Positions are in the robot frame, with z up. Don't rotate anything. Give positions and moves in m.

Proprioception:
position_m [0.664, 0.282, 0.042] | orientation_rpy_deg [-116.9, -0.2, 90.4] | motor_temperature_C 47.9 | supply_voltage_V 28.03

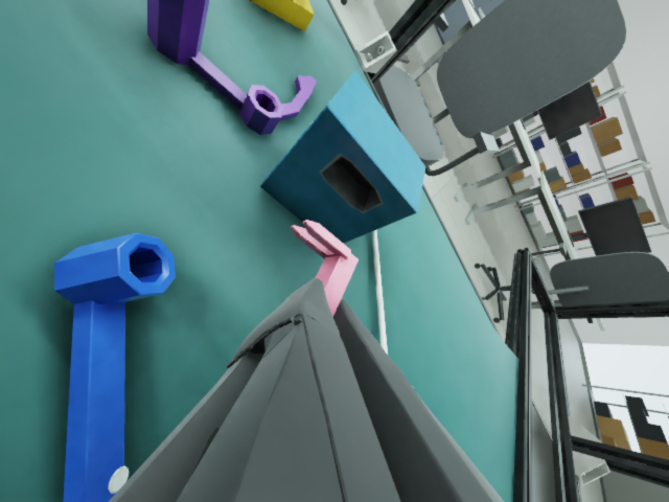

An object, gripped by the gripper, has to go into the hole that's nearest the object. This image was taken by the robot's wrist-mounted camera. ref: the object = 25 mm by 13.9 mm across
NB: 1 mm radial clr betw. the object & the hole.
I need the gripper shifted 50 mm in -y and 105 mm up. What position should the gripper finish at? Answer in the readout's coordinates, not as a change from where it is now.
[0.664, 0.232, 0.147]
